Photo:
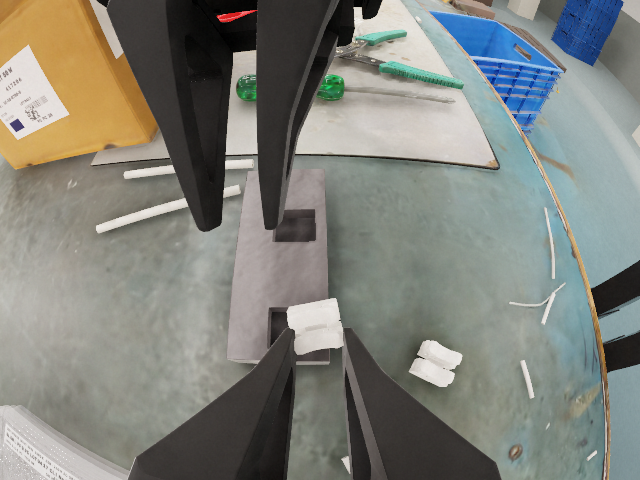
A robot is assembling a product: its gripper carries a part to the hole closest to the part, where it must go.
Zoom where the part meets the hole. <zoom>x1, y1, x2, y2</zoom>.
<zoom>210, 240, 400, 430</zoom>
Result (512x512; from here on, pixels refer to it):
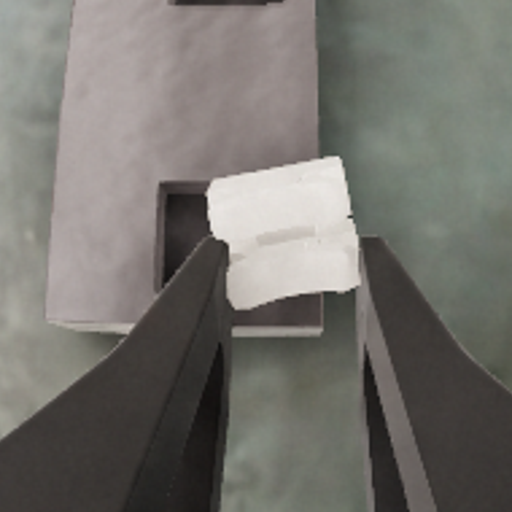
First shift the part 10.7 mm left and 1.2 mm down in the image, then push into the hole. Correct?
No. Swing the part's top 27 degrees up in the image, pivoting on its leading end. Roll it 11 degrees clockwise, as seen from its top. Then make that move, and guide it straight in.
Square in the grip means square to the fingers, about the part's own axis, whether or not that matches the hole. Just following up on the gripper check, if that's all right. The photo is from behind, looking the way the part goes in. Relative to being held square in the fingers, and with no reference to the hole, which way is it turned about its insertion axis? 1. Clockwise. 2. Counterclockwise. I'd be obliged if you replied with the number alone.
2
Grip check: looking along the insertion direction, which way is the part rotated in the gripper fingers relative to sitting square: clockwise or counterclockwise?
Counterclockwise
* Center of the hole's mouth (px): (220, 237)
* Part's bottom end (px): (287, 221)
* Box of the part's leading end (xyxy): [212, 154, 361, 284]
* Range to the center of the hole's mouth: 12.7 cm
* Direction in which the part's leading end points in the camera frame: [0.02, 0.02, 1.00]
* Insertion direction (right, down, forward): [0.00, 0.47, 0.88]
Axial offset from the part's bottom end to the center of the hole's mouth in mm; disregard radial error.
Can't tell exactly when looking along the axis: probably 3 to 17 mm. A side view would settle it.
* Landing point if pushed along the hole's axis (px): (288, 230)
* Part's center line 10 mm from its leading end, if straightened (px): (286, 206)
